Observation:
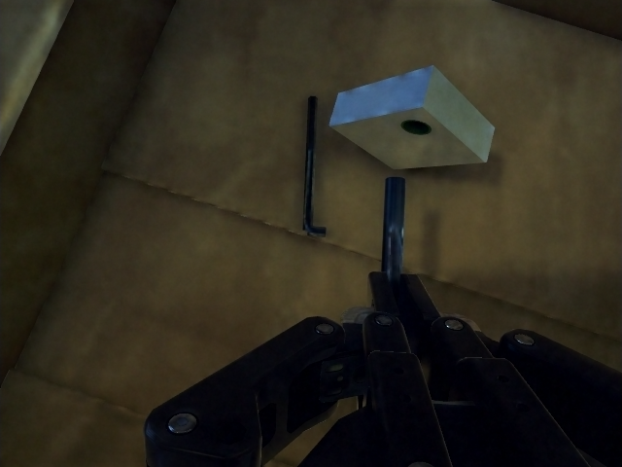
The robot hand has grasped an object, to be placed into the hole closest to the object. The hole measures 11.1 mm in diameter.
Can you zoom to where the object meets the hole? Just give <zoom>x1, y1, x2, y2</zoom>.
<zoom>320, 50, 530, 260</zoom>
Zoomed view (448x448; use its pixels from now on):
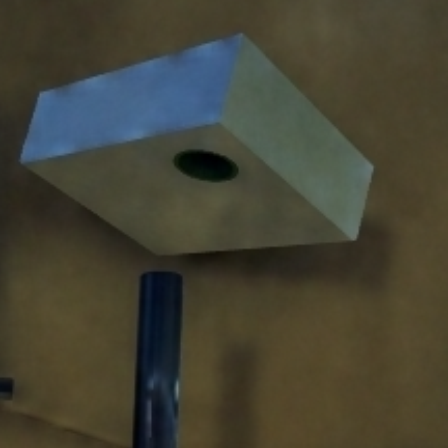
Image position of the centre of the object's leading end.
[161, 275]
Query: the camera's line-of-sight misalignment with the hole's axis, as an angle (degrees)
64
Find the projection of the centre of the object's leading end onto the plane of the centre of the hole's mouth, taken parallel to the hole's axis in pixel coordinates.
[192, 160]
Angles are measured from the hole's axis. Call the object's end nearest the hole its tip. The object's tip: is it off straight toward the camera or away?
Toward, by 5°.
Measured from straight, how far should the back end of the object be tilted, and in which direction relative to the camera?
5°, toward the camera
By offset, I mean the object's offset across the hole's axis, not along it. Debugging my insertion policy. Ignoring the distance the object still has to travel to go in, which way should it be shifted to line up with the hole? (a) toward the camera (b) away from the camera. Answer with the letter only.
b
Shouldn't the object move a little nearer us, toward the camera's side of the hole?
No
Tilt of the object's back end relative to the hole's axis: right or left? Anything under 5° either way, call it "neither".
Right
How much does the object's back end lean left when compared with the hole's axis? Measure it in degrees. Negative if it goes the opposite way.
-12
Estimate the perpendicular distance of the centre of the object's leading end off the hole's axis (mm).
3.0
